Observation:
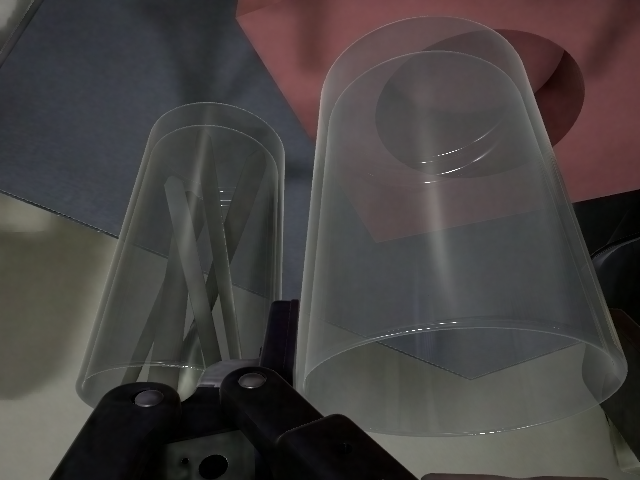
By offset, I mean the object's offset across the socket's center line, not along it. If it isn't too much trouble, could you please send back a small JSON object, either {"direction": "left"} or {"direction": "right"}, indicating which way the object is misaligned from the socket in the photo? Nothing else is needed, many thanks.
{"direction": "left"}
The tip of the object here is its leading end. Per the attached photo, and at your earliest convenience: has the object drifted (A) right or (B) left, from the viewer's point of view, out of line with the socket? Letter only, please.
B
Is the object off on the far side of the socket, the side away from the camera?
No
